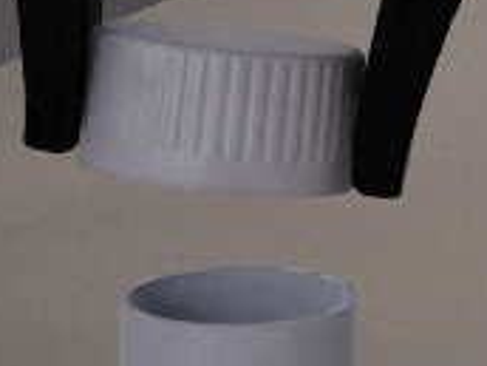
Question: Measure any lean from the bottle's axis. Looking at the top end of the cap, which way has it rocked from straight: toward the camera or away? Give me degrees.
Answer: Away from the camera, 6°
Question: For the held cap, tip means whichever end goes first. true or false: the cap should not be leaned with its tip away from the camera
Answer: false
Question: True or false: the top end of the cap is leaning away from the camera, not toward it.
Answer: True
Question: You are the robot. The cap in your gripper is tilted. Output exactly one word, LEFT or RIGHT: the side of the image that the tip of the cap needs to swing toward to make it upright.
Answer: RIGHT
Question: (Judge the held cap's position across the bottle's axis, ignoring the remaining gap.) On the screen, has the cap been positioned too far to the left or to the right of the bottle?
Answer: It has been positioned too far to the left.
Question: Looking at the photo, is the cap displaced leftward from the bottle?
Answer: Yes
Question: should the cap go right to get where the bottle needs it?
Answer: yes
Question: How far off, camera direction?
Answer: 3 mm too far from the camera.
